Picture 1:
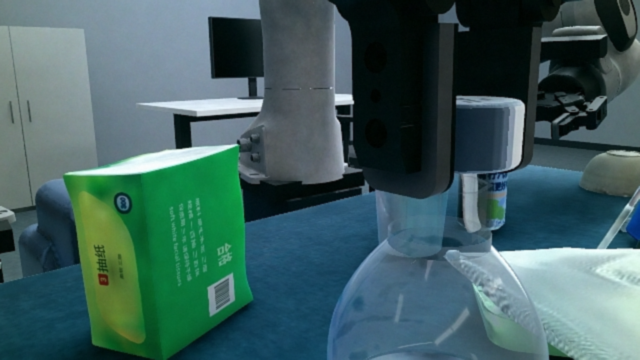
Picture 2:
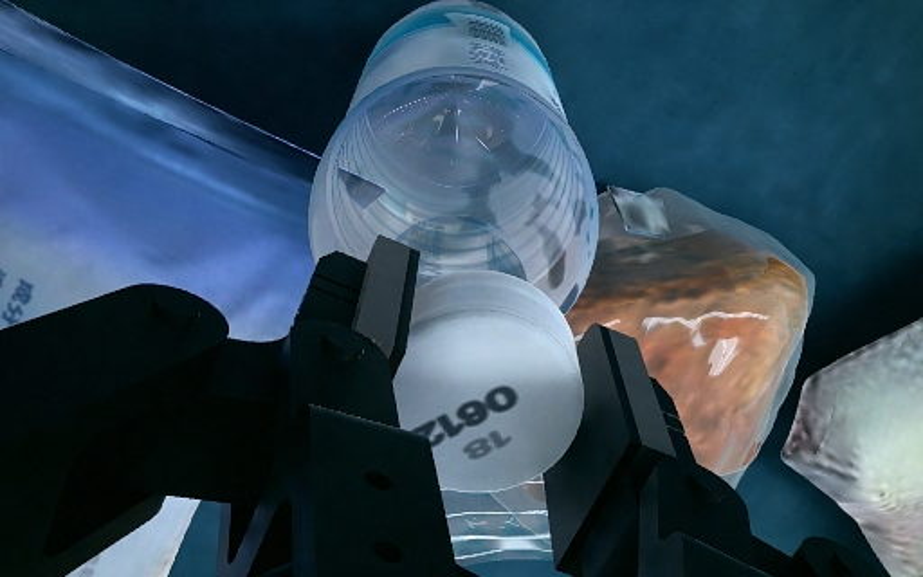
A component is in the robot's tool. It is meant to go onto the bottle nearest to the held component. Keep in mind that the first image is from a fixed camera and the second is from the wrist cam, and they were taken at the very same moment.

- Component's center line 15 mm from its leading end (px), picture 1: [458, 103]
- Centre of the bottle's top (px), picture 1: [440, 182]
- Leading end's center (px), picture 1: [456, 162]
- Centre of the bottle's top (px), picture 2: [451, 326]
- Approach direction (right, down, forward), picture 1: [0.01, 0.98, 0.22]
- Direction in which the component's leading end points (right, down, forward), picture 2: [0.01, -0.41, 0.91]
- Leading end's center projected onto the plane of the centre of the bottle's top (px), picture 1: [455, 180]
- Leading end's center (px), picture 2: [477, 356]
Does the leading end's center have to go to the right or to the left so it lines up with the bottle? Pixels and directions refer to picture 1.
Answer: Left
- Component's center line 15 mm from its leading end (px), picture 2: [477, 405]
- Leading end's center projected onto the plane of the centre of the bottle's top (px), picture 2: [476, 342]
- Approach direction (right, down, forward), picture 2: [0.00, -0.41, 0.91]
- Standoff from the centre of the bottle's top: 5 mm
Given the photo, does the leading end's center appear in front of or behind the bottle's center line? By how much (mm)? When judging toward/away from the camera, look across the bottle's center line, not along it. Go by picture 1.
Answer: Behind, 3 mm
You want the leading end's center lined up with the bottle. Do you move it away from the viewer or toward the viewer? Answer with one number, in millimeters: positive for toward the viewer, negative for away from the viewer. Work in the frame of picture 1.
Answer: 3
